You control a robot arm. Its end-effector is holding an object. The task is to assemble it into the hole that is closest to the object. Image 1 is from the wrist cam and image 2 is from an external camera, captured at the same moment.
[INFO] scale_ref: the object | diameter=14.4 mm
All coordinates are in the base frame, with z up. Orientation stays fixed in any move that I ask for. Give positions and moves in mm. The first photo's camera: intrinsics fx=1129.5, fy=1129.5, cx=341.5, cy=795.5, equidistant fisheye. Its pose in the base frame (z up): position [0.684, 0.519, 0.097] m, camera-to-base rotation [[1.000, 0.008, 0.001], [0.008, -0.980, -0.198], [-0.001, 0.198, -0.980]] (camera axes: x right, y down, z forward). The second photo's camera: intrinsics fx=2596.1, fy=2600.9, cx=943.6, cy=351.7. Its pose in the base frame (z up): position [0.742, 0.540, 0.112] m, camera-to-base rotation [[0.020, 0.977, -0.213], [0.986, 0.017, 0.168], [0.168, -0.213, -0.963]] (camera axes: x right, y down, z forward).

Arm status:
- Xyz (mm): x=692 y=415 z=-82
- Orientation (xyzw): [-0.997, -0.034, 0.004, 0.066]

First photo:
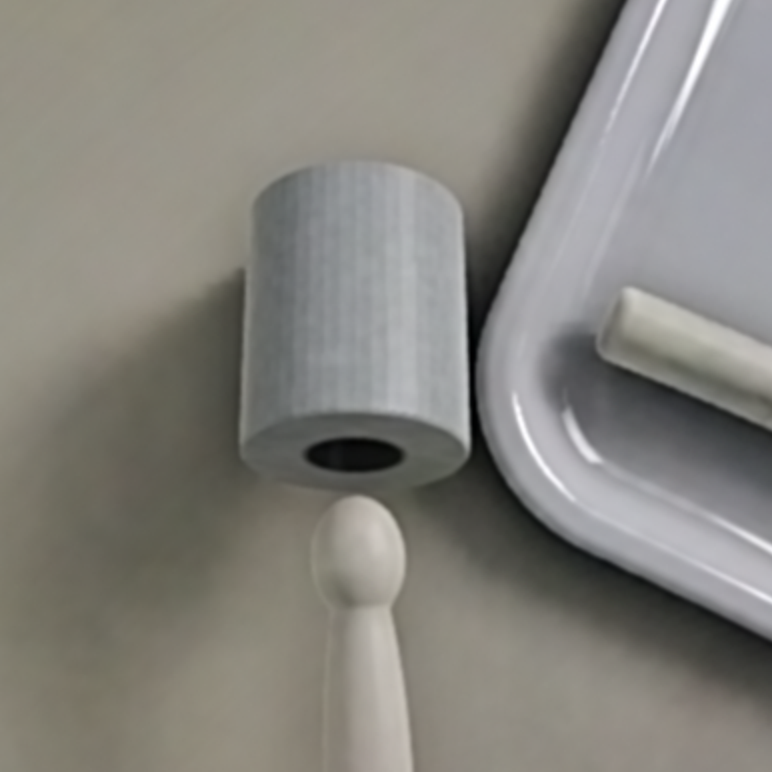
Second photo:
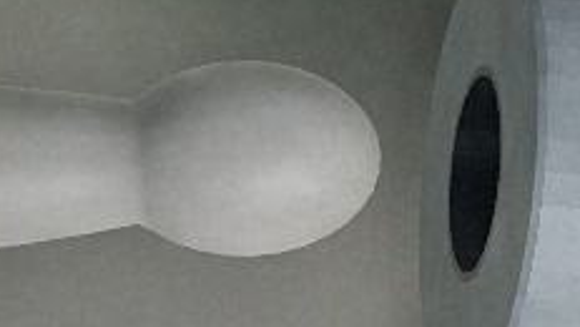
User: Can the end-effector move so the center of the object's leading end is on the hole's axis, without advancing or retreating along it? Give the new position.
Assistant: x=692 y=414 z=-85
